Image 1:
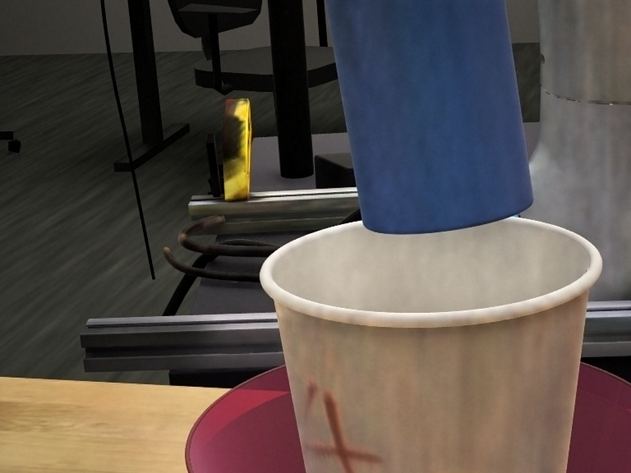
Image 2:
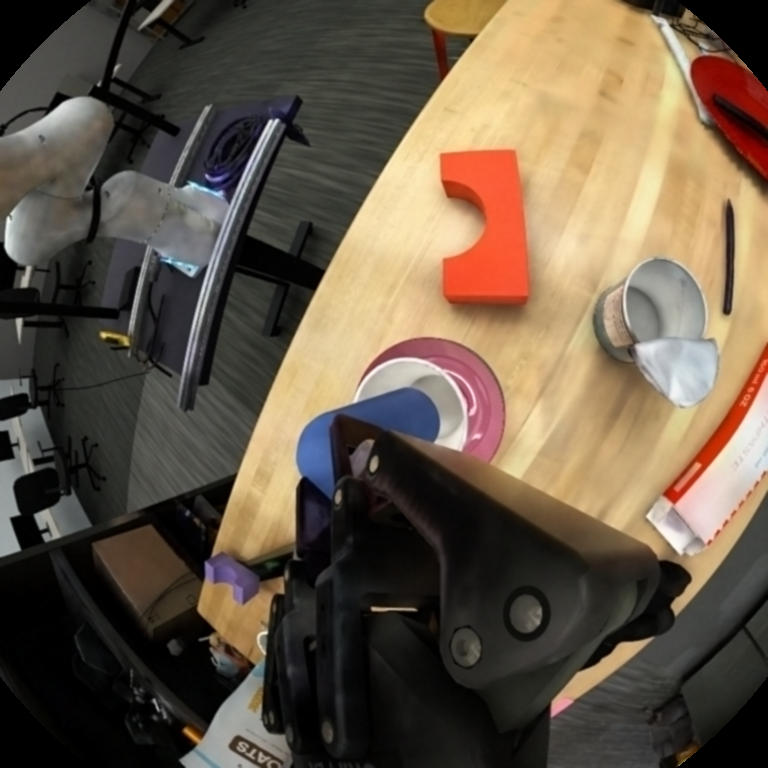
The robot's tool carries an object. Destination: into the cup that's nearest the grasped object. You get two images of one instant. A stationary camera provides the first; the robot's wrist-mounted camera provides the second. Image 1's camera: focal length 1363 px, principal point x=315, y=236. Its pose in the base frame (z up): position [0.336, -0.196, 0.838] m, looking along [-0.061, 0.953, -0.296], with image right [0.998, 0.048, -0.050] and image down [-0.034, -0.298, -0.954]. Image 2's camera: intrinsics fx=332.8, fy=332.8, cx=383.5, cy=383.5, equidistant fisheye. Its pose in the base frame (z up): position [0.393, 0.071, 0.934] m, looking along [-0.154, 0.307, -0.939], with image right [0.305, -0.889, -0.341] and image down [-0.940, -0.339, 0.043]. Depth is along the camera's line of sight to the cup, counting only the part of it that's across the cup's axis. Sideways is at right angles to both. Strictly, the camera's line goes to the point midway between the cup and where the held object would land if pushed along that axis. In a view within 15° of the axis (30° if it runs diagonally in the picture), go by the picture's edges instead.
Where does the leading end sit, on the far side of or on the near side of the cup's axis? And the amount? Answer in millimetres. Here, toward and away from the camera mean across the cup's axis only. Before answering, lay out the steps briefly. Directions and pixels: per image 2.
Image 2: leading end at x=408, y=420, cup at x=406, y=422
Image 1: leading end at x=448, y=214, cup at x=429, y=258
Let g be the gap along the axis, d the offset away from image 2's camera, and s the offset downward in image 2
s ≈ -0.5 mm
In image 2 it looks -1.7 mm out along the axis: 0.32 g + 0.95 d = -1.7
In image 1 it looks 10.2 mm out along the axis: 0.95 g + 0.2 d - 0.24 s = 10.2
Solving: g = 11.8 mm, d = -5.8 mm
=> Near side, 5.8 mm

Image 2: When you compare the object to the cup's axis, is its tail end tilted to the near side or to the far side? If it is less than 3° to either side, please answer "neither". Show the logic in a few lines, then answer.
If it were straight, the object would be seen about 18° from end-on
It's seen about 26° from end-on
Its tail end leans 26 - 18 = 8° to the far side, so its leading end points to the near side
=> Far side

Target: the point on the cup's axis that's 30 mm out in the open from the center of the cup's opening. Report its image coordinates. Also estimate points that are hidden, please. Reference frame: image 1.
x=426, y=135

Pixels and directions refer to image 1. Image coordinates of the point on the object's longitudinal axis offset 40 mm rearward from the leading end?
x=424, y=43

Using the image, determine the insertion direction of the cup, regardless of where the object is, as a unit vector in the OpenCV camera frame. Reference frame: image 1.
[0.05, 0.95, 0.30]

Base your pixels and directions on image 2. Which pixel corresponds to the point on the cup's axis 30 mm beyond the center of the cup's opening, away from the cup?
x=391, y=431

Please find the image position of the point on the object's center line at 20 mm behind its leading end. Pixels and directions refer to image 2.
x=394, y=428

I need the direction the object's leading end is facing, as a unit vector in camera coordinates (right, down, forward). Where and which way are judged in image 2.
[0.45, -0.11, 0.88]

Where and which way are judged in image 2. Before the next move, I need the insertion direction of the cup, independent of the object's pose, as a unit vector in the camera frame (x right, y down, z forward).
[0.34, -0.04, 0.94]

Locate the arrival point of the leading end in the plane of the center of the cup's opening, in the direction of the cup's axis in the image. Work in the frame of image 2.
x=413, y=417

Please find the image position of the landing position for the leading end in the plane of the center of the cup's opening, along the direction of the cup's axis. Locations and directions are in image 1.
x=449, y=262
